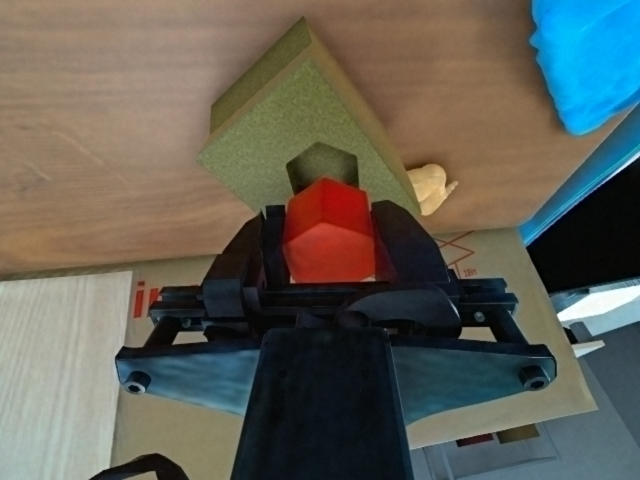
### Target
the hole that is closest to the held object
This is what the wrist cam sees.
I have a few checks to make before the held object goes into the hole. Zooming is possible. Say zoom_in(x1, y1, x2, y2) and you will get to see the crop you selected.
zoom_in(200, 90, 390, 280)
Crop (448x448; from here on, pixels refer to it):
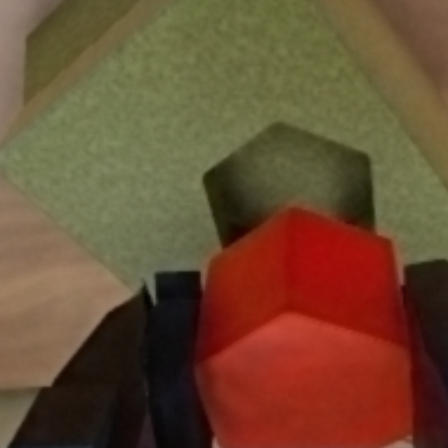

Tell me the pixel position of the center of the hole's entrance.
[291, 207]

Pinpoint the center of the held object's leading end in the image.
[306, 291]

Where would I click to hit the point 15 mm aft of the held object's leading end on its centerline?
[306, 350]

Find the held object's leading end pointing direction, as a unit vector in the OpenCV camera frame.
[0.02, -0.68, 0.74]

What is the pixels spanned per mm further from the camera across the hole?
4.5

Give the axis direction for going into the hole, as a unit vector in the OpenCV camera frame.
[0.03, -0.67, 0.75]

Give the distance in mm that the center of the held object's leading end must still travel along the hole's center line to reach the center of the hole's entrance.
24.4 mm

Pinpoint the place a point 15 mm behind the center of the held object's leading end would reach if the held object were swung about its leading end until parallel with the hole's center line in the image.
[305, 349]

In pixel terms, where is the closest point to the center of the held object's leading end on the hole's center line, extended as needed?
[288, 283]

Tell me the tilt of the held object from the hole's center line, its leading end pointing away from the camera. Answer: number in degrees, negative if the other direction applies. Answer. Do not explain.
-1

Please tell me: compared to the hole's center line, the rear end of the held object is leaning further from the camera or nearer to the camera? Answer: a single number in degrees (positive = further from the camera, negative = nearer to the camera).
1

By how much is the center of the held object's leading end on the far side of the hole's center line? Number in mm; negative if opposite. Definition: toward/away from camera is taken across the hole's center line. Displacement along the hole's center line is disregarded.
1.8
